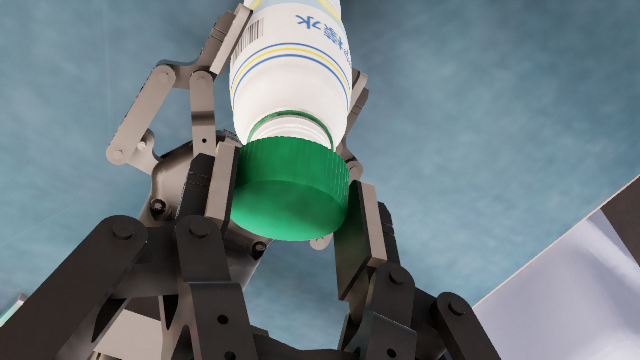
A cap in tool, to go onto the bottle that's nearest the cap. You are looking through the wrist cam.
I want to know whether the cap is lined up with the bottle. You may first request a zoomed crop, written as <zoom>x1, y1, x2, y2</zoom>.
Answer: <zoom>90, 0, 390, 300</zoom>
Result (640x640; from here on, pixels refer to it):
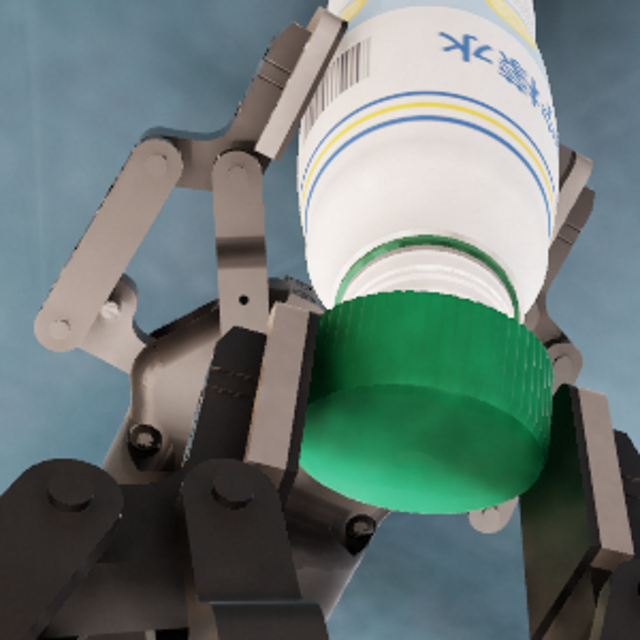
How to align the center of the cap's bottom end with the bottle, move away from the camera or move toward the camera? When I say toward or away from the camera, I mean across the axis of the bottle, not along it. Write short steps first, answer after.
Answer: Leading end at (426, 368), bottle at (426, 361)
Gap along the axis ≈ 29.4 mm
Pushed straight on, it lands at (427, 274)
Its miss has a component of 87.3 px toward the camera
Scale that way ≈ 4.41 px/mm
Offset = 87.3 / 4.41 = 19.8 mm
So: away
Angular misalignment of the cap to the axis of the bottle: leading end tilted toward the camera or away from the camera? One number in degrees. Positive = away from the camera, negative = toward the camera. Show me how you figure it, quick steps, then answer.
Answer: Leading end at (426, 368)
10 mm back along its center line: (420, 419)
If it were straight, that would be at (425, 405)
The difference has a component of 17.0 px away from the camera
At about 4.96 px/mm, that's 17.0 / 4.96 = 3.4 mm
Its back end leans asin(3.4 / 10) = 20° that way, so its leading end points toward the camera
So: -20
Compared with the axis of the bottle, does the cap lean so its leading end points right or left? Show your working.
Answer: Leading end at (426, 368)
10 mm back along its center line: (420, 419)
If it were straight, that would be at (425, 405)
The difference has a component of 5.6 px left
At about 6.31 px/mm, that's 5.6 / 6.31 = 0.9 mm
Its back end leans asin(0.9 / 10) = 5° that way, so its leading end points right
So: right
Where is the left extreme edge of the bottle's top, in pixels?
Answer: (336, 360)
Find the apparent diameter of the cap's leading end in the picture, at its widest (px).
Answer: 256 px
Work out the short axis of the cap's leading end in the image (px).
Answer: 142 px
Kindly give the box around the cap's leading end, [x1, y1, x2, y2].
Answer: [298, 289, 553, 434]
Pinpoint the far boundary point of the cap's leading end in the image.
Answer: (429, 433)
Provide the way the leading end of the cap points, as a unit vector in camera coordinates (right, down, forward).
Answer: [0.07, -0.83, 0.55]
